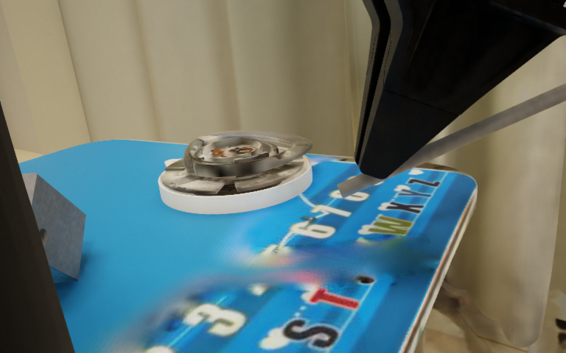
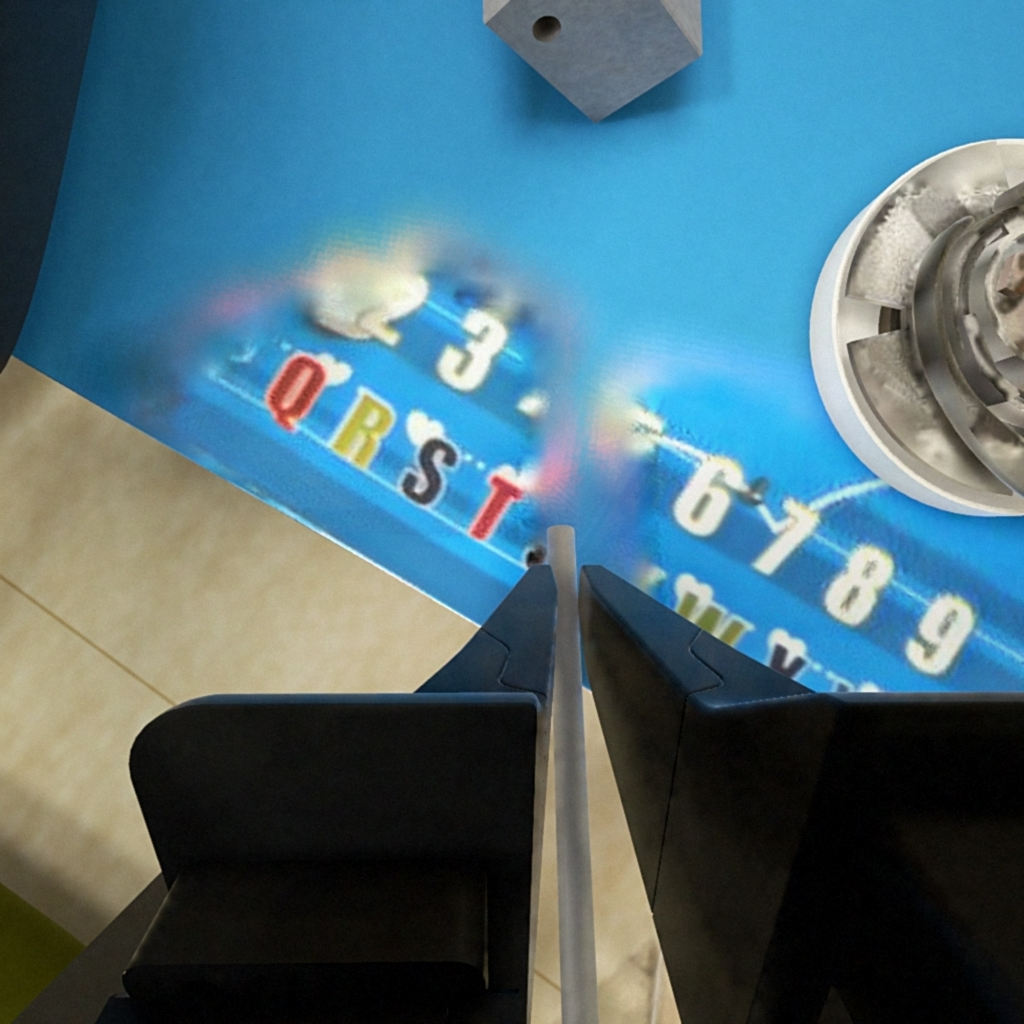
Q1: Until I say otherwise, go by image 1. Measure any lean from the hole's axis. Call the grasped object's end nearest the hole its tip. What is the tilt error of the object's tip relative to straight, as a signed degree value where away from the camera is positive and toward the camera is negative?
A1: +10°
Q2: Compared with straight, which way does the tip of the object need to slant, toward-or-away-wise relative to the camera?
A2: Toward the camera
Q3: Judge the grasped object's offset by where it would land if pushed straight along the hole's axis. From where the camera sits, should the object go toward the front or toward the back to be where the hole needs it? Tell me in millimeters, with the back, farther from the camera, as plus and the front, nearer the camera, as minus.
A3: +4.0 mm
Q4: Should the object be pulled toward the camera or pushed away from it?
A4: pushed
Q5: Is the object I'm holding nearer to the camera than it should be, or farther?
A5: It's nearer than it should be.
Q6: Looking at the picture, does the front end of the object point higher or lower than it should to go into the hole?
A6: lower
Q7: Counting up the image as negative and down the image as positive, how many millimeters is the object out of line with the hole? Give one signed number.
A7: -7.2 mm
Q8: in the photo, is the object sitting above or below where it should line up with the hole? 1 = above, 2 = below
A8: 1
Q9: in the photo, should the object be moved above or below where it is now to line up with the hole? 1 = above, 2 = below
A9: 2
